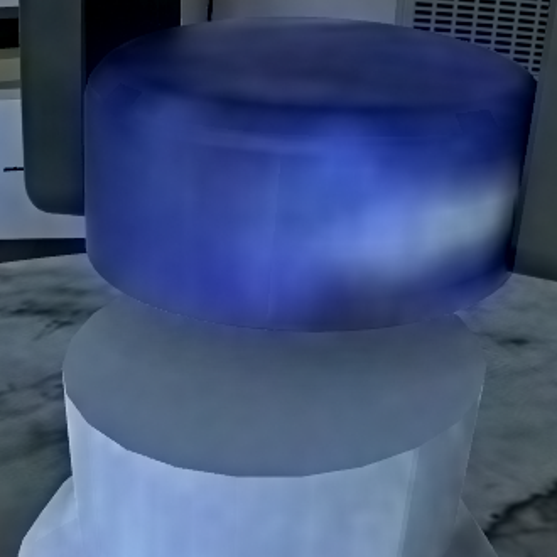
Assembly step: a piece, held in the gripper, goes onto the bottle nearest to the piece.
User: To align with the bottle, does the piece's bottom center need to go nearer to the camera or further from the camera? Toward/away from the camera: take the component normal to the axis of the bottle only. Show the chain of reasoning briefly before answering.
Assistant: Bottom at (303, 234), bottle at (272, 346)
Gap along the axis ≈ 6.7 mm
Pushed straight on, it lands at (300, 299)
Its miss has a component of 47.5 px further from the camera
Scale that way ≈ 5.29 px/mm
Offset = 47.5 / 5.29 = 9.0 mm
Answer: Nearer
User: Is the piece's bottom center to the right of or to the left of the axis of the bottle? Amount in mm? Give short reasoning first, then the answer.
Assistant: Bottom at (303, 234), bottle at (272, 346)
Gap along the axis ≈ 6.7 mm
Pushed straight on, it lands at (300, 299)
Its miss has a component of 26.9 px to the right
Scale that way ≈ 11.29 px/mm
Offset = 26.9 / 11.29 = 2.4 mm
Answer: Right, 2.4 mm
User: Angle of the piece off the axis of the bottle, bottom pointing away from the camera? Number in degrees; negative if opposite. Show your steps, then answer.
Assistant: Bottom at (303, 234)
10 mm back along its center line: (309, 128)
If it were straight, that would be at (309, 128)
The difference has a component of 0.3 px further from the camera
At about 3.46 px/mm, that's 0.3 / 3.46 = 0.1 mm
Its rear end leans asin(0.1 / 10) = 1° that way, so its bottom points nearer to the camera
Answer: -1
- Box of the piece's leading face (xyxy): [87, 164, 517, 334]
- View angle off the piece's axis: 67°
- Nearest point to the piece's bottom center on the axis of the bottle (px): (274, 276)
